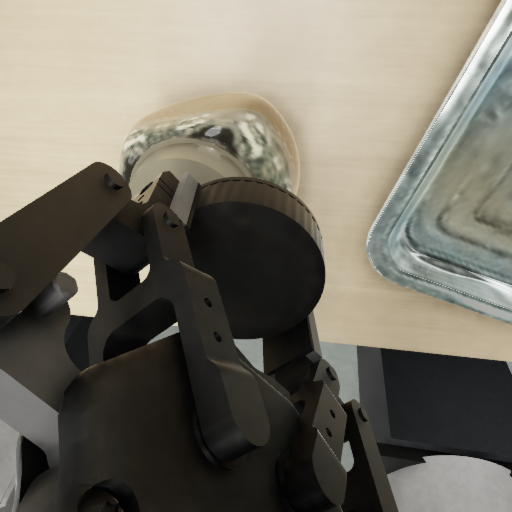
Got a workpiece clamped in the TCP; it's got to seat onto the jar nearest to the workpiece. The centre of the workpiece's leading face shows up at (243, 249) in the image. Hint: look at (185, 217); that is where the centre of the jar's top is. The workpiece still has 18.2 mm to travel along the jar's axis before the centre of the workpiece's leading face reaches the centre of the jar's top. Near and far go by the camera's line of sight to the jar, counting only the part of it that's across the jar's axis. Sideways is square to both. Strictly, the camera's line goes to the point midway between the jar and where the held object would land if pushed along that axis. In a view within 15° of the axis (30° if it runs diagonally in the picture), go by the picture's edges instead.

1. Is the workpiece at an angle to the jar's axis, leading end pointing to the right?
no
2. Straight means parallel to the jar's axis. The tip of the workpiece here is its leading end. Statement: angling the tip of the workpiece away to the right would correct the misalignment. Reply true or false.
true
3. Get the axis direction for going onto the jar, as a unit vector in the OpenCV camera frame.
[0.15, -0.57, 0.81]
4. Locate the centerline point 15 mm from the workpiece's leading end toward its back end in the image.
(239, 271)
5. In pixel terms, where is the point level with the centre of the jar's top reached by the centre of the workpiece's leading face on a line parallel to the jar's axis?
(250, 226)
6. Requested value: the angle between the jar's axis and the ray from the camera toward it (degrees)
35 degrees
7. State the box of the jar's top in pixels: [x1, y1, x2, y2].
[125, 157, 246, 267]
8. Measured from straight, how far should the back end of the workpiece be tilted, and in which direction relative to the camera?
2°, away from the camera
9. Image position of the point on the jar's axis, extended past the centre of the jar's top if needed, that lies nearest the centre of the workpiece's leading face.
(172, 239)
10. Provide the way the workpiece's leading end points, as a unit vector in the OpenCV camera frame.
[0.06, -0.57, 0.82]
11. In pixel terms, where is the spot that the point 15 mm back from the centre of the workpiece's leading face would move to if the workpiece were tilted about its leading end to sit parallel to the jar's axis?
(235, 271)
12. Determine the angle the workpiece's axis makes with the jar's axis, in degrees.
5 degrees
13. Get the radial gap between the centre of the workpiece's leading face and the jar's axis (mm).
29.1 mm
